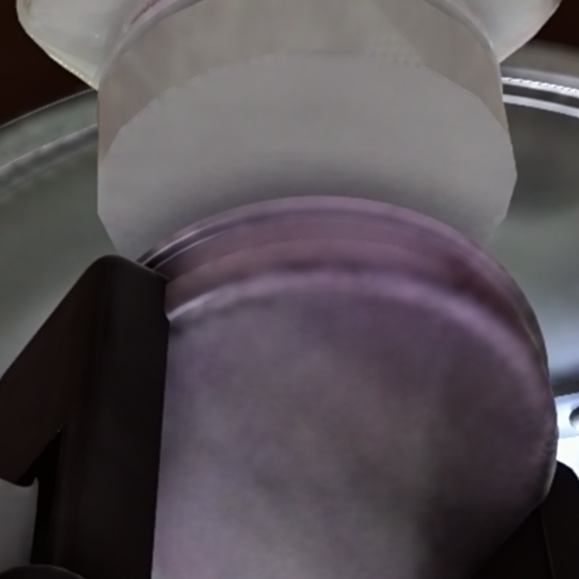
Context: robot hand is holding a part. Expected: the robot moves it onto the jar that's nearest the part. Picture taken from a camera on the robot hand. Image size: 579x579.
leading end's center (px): (310, 389)
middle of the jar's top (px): (306, 195)
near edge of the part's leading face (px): (291, 191)
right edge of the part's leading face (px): (547, 365)
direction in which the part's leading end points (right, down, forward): [-0.08, -0.51, 0.85]
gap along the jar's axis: 12 mm
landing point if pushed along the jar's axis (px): (302, 285)
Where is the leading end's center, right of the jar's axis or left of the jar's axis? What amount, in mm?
left, 1 mm
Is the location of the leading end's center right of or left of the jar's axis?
left
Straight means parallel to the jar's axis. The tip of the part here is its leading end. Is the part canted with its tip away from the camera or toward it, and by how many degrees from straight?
Tip away from the camera, 17°
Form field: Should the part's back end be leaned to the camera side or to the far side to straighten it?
The back end should be leaned 17° to the far side.
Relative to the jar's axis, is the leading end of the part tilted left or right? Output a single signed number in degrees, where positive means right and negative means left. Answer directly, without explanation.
-2
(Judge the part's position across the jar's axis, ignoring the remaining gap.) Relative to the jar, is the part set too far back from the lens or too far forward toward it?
Too far back from the lens, 14 mm.
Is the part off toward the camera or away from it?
away
